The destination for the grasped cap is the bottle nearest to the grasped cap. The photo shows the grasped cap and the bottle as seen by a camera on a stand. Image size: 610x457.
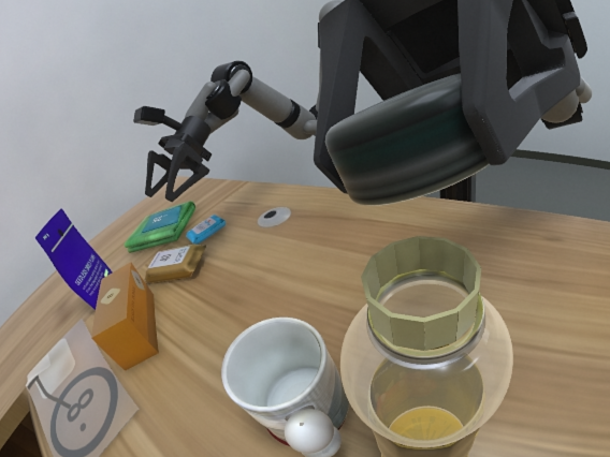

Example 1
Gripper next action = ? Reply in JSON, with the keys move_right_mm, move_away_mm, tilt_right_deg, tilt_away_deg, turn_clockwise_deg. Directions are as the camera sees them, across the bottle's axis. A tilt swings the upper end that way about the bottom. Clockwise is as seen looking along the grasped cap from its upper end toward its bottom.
{"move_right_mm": -3.4, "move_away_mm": -5.7, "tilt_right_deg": 16, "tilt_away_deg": -9, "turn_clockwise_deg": 0}
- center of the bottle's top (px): x=421, y=272
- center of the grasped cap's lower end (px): x=426, y=164
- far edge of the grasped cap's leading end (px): x=426, y=145
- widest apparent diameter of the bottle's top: 120 px
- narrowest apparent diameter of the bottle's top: 84 px
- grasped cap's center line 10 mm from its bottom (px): x=411, y=127
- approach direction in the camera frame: [0.17, 0.81, 0.56]
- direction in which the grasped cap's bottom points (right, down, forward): [0.41, 0.84, 0.36]
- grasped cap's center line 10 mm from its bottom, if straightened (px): x=423, y=126
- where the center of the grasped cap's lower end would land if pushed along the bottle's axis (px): x=432, y=259
